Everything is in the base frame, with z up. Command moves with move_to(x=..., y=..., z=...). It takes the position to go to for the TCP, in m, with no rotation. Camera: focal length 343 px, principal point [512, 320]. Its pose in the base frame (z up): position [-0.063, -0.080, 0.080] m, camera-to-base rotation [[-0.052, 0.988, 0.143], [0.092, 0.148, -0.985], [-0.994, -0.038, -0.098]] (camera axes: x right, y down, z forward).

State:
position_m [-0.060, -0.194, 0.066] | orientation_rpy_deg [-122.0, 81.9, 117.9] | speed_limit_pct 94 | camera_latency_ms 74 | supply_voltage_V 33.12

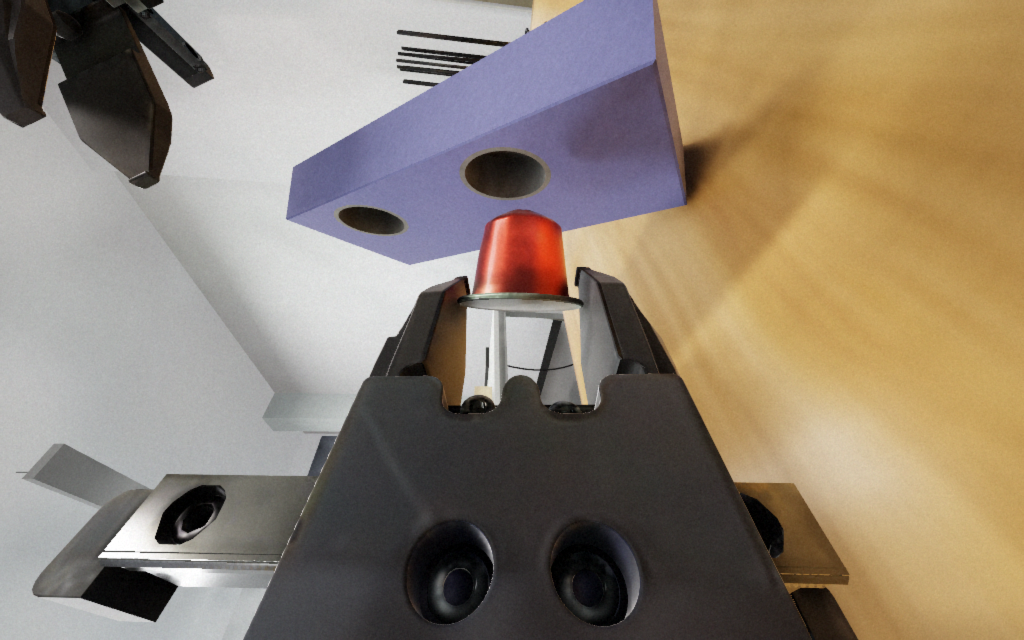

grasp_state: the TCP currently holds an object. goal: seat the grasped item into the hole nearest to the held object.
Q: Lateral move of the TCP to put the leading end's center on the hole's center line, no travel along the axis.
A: move_to(x=-0.056, y=-0.205, z=0.071)
